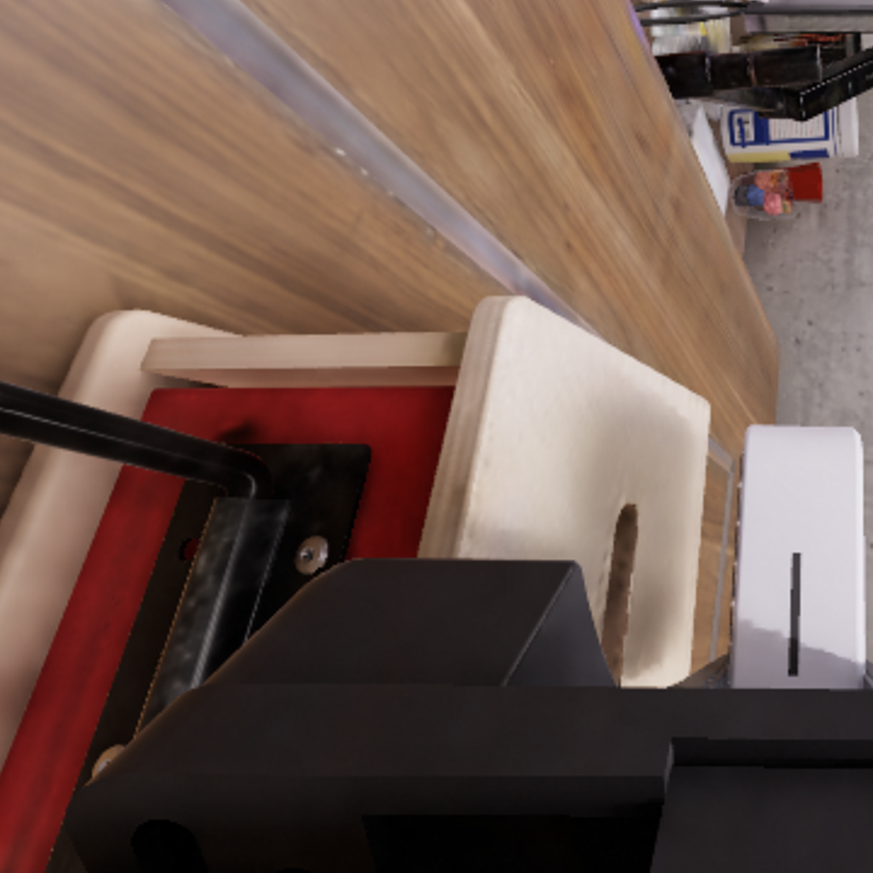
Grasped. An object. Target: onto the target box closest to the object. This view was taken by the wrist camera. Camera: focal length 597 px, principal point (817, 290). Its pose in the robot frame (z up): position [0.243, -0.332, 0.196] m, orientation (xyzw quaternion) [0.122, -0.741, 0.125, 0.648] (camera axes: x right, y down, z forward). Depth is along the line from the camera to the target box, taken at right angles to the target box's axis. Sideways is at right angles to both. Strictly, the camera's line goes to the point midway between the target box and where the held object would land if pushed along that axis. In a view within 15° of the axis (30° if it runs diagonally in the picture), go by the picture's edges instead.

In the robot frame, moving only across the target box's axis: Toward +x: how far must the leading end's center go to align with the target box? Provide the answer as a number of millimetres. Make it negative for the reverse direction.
-10.0
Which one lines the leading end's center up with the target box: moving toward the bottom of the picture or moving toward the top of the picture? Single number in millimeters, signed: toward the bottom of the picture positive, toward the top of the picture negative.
+7.5
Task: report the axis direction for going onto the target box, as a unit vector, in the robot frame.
[0.00, 0.00, -1.00]
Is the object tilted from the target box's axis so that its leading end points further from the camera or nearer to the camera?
nearer
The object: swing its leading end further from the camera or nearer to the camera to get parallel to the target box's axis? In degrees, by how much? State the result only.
10° further
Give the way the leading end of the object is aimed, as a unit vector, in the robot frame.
[0.17, 0.00, -0.99]
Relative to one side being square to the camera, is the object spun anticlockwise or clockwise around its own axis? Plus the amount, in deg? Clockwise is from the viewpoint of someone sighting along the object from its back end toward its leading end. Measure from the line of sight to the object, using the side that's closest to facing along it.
6° anticlockwise
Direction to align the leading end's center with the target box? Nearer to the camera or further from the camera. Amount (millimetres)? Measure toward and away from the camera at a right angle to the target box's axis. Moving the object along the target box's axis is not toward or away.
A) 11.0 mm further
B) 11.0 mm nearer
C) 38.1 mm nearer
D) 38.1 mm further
A
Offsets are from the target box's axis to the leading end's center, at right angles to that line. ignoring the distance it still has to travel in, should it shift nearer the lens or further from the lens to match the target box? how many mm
further from the lens, 11.0 mm
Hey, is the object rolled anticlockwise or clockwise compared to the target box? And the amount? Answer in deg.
1° clockwise
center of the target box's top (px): (618, 609)
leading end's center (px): (746, 585)
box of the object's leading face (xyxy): [713, 419, 761, 852]
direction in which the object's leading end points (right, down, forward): [-1.00, -0.03, -0.03]
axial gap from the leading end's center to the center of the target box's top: 41.0 mm
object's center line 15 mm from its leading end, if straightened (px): (799, 587)
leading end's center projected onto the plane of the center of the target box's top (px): (606, 580)
